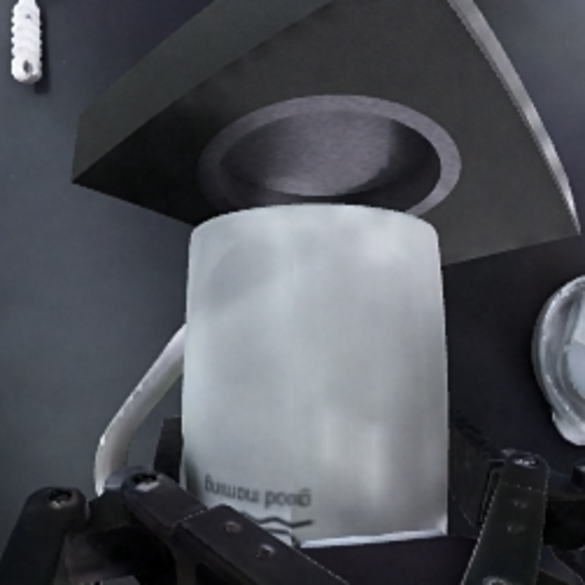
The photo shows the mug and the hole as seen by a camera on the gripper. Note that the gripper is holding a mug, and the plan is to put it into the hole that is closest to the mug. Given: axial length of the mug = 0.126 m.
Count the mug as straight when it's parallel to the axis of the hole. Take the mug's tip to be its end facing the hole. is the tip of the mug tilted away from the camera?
no
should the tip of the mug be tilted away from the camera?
yes
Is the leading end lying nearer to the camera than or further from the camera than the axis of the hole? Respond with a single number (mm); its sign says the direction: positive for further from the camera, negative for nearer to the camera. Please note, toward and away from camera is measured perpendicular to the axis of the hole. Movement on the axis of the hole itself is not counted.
-12.3
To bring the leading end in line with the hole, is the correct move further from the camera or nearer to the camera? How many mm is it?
further, 12.3 mm
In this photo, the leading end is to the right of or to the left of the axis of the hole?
left
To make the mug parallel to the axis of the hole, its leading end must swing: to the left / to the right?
left
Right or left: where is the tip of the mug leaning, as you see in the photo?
right
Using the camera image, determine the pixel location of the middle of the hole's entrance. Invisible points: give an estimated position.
[331, 179]
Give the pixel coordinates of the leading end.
[314, 231]
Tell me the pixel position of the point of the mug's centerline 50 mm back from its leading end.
[317, 403]
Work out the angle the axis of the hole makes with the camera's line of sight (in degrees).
59 deg
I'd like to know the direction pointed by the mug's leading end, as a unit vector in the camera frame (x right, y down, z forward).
[-0.02, -0.99, -0.12]
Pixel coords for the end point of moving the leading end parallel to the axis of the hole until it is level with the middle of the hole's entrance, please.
[308, 161]
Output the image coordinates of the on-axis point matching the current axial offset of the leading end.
[337, 246]
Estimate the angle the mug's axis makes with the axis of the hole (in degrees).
15 deg
